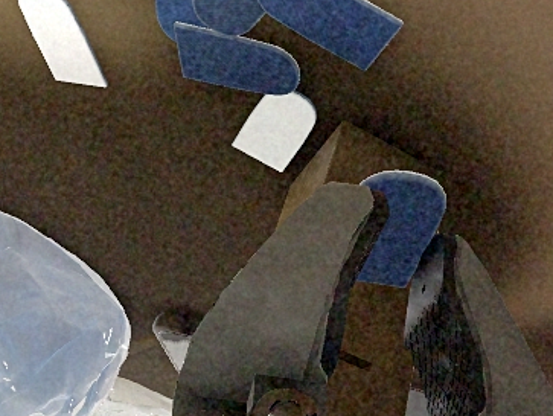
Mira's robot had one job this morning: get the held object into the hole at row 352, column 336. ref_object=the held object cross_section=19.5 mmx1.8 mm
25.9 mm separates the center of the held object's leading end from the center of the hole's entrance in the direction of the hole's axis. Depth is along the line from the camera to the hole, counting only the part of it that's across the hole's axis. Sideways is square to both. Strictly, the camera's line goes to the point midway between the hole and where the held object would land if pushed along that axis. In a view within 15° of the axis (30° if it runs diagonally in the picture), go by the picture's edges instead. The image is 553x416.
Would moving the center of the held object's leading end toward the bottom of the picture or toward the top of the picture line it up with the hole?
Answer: down
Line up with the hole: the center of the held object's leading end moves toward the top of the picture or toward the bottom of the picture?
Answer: down
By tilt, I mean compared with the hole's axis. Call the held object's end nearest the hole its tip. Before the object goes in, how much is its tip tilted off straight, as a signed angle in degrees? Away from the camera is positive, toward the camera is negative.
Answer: +7°
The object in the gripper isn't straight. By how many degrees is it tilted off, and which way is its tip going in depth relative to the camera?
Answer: 7°, tip away from the camera
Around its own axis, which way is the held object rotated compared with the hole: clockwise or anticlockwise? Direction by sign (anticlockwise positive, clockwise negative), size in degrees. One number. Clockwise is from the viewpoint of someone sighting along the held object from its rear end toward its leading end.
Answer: 9
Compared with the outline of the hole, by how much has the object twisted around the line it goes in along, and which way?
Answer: Anticlockwise, 9°.
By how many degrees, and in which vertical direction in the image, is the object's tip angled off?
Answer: 14° down
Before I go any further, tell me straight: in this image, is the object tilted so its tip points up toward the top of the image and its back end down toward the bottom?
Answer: No
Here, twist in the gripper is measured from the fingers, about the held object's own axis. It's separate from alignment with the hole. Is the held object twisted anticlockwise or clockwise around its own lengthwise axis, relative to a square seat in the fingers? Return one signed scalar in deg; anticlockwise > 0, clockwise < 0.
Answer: 1
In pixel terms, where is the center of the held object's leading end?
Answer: (363, 278)
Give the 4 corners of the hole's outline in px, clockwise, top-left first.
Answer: (302, 333), (371, 363), (369, 372), (299, 341)
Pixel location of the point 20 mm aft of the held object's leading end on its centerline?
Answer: (387, 228)
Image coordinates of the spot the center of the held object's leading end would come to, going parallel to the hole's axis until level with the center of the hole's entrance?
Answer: (315, 315)
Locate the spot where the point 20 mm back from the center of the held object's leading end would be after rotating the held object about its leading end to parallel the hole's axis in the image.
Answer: (411, 242)
